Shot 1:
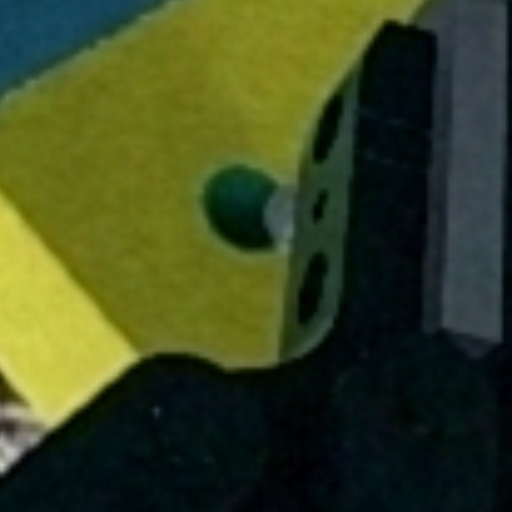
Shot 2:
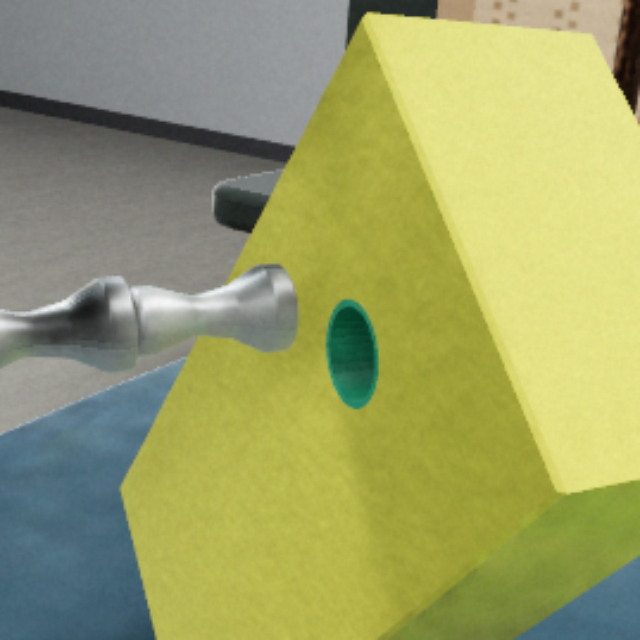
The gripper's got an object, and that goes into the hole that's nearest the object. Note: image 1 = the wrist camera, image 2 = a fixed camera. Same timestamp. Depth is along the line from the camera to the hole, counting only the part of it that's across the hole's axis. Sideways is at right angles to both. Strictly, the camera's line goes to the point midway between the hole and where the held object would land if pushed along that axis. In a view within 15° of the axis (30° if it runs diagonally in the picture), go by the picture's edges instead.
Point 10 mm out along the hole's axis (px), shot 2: [269, 362]
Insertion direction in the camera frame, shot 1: [-0.43, 0.57, 0.70]
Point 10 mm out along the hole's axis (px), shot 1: [277, 170]
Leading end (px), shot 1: [301, 225]
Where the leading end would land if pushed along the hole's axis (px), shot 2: [335, 303]
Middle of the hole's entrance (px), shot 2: [351, 354]
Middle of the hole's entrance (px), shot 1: [248, 209]
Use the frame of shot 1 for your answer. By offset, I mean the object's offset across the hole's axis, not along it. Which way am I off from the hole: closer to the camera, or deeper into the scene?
Closer to the camera.
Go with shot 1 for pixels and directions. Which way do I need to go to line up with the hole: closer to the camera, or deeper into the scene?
Deeper into the scene.
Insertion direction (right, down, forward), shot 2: [0.83, -0.07, 0.56]
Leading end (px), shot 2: [282, 306]
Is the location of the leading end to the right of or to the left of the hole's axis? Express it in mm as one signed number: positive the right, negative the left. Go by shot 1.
6.3
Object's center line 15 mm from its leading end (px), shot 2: [149, 320]
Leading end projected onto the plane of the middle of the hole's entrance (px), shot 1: [280, 250]
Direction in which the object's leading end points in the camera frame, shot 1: [-0.44, 0.59, 0.68]
